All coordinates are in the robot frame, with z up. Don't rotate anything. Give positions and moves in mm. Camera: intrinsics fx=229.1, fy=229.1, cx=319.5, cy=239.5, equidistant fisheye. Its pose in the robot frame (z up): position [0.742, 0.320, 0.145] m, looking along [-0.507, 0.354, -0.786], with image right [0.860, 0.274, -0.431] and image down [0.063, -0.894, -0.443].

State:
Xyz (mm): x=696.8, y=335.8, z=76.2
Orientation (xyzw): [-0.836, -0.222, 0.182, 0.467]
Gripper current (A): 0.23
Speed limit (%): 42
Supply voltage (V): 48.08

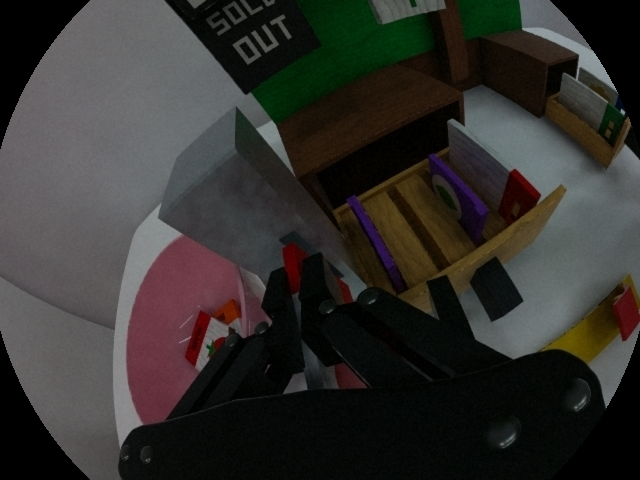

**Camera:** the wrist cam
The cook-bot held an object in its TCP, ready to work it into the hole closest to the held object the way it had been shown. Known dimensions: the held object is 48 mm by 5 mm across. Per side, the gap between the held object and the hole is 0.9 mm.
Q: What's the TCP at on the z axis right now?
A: 76.2
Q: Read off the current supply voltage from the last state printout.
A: 48.08 V
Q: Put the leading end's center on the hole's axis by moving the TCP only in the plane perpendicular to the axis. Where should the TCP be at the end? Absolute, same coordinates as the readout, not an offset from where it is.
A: x=697.2, y=336.1, z=77.7
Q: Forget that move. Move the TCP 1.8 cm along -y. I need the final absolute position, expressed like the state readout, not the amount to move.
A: x=696.8, y=317.8, z=76.2
